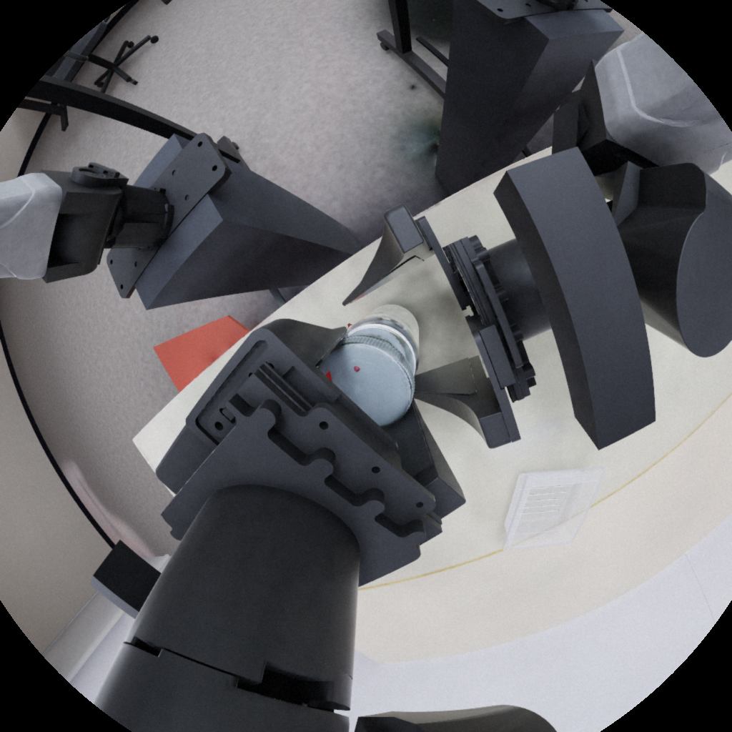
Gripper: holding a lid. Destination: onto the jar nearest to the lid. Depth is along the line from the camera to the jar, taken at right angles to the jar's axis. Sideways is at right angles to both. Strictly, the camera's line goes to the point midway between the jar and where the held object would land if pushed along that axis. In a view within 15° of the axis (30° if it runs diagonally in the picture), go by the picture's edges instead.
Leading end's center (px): (366, 379)
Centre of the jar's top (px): (373, 366)
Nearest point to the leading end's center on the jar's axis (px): (372, 370)
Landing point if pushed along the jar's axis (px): (368, 375)
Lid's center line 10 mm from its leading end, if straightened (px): (363, 386)
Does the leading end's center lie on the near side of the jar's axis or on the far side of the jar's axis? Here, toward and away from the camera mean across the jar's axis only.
Far side
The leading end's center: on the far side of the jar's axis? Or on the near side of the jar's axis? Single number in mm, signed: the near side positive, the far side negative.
-6.2
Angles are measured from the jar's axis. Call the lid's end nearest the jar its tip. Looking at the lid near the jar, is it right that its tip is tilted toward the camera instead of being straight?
Yes
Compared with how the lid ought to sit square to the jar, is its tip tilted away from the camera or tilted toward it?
Toward it
